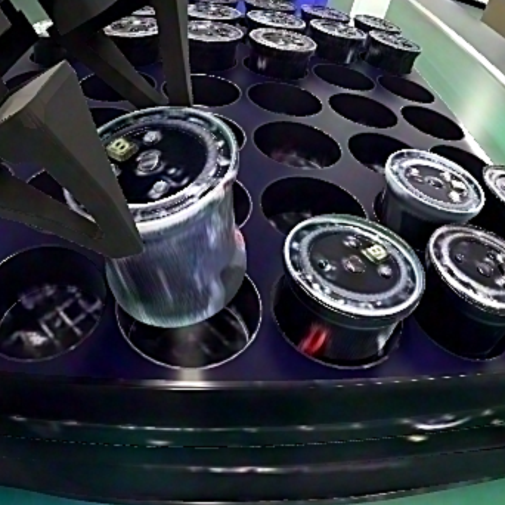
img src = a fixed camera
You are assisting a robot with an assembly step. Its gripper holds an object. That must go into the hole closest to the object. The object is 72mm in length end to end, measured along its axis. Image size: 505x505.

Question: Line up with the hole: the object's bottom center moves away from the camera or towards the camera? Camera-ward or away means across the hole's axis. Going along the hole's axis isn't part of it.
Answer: Towards
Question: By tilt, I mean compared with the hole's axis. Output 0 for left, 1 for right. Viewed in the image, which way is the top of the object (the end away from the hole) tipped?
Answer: 0
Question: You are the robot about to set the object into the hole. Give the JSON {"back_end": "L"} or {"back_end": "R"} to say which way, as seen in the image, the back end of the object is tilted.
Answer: {"back_end": "L"}
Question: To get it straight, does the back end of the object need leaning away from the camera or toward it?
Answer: Away from the camera
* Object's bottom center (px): [177, 267]
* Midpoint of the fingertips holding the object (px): [158, 182]
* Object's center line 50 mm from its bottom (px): [158, 197]
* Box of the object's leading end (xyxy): [112, 216, 246, 328]
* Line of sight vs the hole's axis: 39.1°
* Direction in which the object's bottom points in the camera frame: [-0.08, 0.59, 0.81]
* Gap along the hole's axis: 10.2 mm
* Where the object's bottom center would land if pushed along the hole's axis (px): [177, 280]
